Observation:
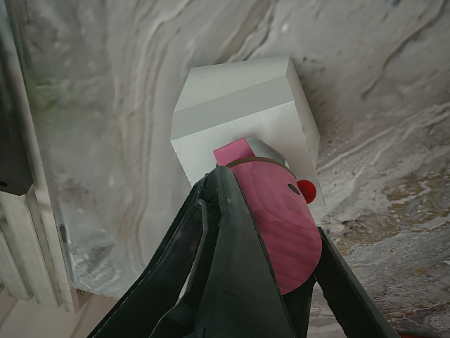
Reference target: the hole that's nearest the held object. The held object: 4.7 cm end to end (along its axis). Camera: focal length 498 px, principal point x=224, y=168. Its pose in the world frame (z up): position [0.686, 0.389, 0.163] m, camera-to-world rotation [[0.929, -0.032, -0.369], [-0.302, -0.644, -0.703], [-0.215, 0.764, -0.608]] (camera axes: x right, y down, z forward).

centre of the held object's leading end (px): x=244, y=173
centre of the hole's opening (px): x=251, y=176
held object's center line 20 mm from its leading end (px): x=253, y=205
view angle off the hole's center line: 34°
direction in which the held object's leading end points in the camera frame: [-0.10, -0.52, 0.85]

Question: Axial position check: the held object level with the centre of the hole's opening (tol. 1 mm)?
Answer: no
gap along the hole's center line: 7.0 mm
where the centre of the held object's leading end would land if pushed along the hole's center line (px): x=243, y=163

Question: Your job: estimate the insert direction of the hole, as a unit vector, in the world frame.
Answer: [-0.33, -0.23, -0.92]

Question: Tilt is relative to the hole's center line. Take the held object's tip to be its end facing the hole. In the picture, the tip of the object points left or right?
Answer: left

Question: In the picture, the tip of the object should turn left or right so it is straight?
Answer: right

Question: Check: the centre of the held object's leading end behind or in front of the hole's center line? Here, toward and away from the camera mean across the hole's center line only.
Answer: in front

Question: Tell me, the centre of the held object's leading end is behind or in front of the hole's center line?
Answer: in front

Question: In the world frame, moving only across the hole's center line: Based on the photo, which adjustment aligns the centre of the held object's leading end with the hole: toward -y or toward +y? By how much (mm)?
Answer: -y, 6.7 mm

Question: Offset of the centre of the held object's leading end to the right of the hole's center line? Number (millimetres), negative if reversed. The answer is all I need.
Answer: -2.4

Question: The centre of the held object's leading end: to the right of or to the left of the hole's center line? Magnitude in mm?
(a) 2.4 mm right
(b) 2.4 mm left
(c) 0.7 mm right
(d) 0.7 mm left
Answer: b

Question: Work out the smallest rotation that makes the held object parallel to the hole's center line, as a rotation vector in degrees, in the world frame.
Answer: [0, -4, 1]
